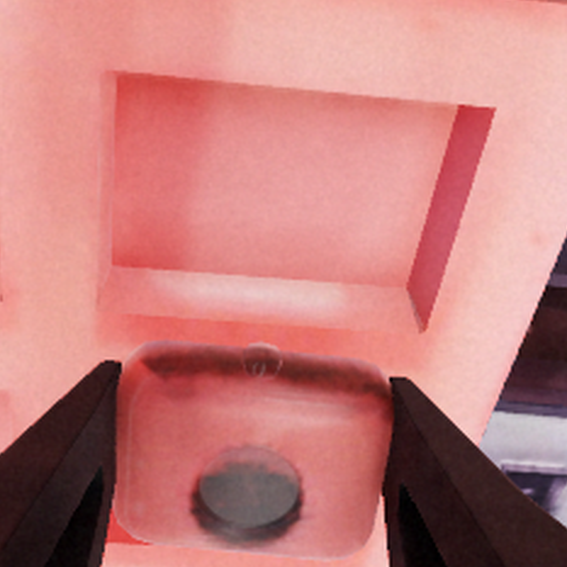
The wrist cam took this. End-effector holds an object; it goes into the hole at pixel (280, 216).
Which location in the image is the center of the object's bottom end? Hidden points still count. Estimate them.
(250, 434)
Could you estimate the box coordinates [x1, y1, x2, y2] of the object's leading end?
[117, 330, 398, 527]
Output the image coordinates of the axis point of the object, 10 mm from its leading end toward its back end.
(248, 484)
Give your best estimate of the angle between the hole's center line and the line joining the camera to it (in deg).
34
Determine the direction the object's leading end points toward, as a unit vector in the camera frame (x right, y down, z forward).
[0.03, -0.35, 0.94]
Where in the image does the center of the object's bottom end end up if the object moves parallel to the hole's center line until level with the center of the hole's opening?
(246, 333)
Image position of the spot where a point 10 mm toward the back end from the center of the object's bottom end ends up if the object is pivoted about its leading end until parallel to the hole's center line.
(252, 491)
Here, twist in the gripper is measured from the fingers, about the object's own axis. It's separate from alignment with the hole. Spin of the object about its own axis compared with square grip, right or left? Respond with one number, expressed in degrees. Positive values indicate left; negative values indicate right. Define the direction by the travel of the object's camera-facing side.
-3
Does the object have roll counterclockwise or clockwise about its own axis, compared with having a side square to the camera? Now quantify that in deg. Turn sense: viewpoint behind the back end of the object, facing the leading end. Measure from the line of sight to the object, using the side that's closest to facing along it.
4 deg clockwise
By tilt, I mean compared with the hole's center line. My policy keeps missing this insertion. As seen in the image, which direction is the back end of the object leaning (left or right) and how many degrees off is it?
Left, 2 degrees
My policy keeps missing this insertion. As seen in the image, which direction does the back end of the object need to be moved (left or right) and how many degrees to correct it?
Right, 2 degrees
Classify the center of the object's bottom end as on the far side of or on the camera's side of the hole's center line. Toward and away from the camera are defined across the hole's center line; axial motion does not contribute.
Far side
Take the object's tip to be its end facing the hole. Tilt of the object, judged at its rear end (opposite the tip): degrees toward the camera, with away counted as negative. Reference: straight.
8°
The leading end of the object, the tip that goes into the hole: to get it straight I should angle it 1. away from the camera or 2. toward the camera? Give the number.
2
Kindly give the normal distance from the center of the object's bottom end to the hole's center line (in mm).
27
